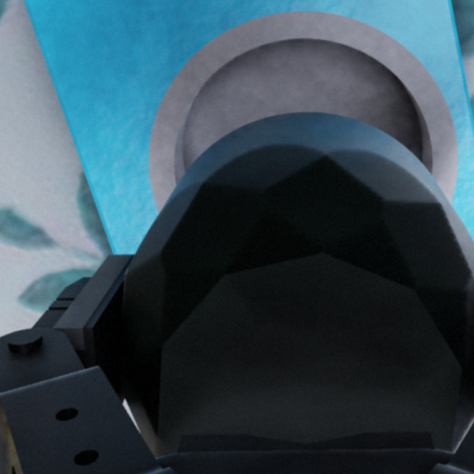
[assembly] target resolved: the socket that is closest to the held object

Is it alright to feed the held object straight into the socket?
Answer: No. Swing the held object's tail end 5° away from the camera, pivoting on its leading end. Move the held object 13.9 mm toward the camera. Then guide it straight in.
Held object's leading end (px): (307, 260)
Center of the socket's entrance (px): (303, 168)
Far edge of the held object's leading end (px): (313, 398)
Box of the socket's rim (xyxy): [174, 38, 432, 286]
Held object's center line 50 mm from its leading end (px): (308, 352)
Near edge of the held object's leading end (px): (300, 112)
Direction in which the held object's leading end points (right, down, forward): [-0.01, -0.18, 0.98]
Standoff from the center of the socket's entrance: 35.4 mm
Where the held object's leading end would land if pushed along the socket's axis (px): (305, 212)
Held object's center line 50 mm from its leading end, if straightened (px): (312, 373)
